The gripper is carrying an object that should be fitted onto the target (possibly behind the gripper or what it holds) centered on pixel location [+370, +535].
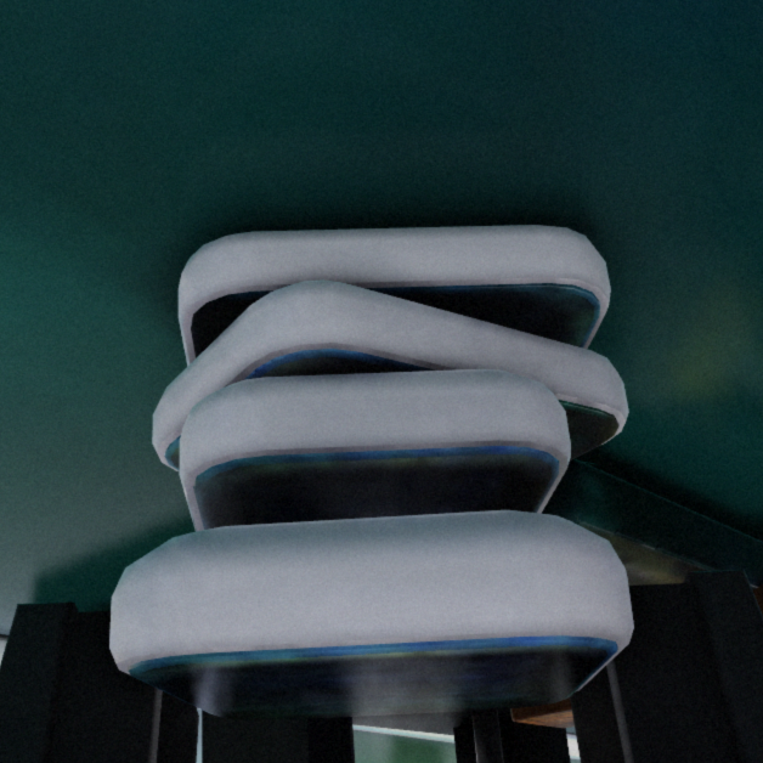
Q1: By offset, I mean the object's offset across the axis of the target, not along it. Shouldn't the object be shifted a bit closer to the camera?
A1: No
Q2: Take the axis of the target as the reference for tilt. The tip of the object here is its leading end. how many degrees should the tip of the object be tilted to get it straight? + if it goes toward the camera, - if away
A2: -4°
